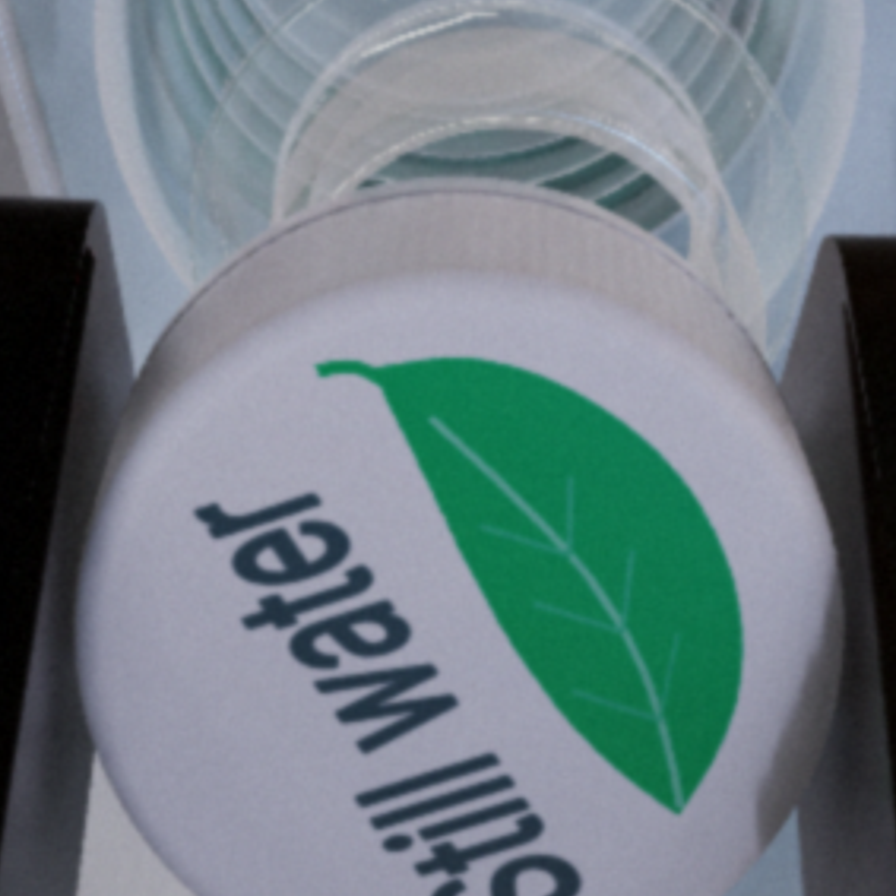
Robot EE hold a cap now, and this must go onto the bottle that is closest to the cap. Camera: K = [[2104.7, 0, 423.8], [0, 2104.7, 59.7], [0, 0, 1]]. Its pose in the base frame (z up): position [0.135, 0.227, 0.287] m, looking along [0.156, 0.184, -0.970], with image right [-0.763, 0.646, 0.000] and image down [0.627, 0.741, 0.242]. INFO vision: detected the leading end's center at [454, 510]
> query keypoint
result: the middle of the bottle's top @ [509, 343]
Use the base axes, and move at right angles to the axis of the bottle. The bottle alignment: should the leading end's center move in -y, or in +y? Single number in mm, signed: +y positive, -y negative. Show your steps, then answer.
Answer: Move right ≈ 3.2 mm, along [-0.80, 0.59, 0.00]
Move away from the camera ≈ -6.5 mm, along [0.59, 0.80, 0.00]
y: 3.2 × 0.59 + -6.5 × 0.8 = -3.3 mm
Answer: -3.3
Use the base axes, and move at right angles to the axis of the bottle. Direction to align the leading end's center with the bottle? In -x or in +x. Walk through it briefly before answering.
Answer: Move right ≈ 3.2 mm, along [-0.80, 0.59, 0.00]
Move away from the camera ≈ -6.5 mm, along [0.59, 0.80, 0.00]
x: 3.2 × -0.8 + -6.5 × 0.59 = -6.4 mm
Answer: -x
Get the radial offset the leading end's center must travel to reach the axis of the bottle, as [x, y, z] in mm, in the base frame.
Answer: [-6.4, -3.4, 0.0]
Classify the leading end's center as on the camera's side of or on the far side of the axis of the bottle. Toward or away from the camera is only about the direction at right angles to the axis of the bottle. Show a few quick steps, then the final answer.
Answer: Leading end at [454, 510], bottle at [509, 343]
Gap along the axis ≈ 4.5 mm
Pushed straight on, it lands at [453, 469]
Its miss has a component of 122.6 px away from the camera
Scale that way ≈ 18.82 px/mm
Offset = 122.6 / 18.82 = 6.5 mm
Answer: far side
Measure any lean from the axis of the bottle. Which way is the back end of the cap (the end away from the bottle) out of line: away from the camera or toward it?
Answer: Toward it
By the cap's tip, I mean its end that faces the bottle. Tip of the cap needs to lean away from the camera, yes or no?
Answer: No
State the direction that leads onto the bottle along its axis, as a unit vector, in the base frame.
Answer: [0.00, 0.00, -1.00]
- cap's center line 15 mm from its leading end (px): [459, 647]
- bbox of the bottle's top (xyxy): [249, 92, 767, 579]
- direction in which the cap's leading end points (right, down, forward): [0.00, -0.16, 0.99]
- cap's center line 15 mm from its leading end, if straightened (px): [459, 675]
